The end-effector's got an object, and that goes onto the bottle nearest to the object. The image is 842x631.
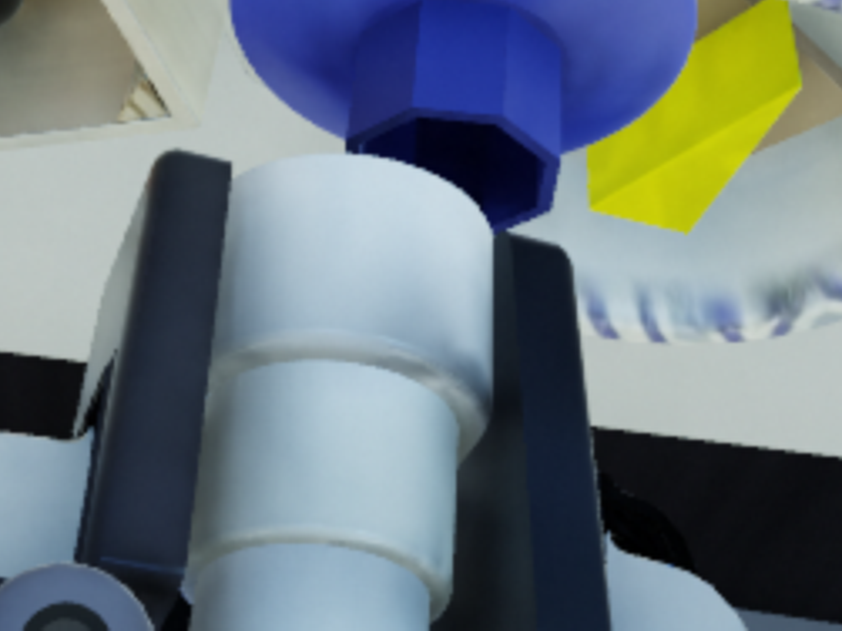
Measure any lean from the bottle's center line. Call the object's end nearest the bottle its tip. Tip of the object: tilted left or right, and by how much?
Left by 2.2°
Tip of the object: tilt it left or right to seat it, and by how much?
Right by 2.2°
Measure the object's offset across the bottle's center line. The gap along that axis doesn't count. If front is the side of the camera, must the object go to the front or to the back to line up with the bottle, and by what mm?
To the back, 2 mm.
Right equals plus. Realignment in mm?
9 mm
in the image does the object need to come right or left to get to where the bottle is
right
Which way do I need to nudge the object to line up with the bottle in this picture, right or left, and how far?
Right, 9 mm
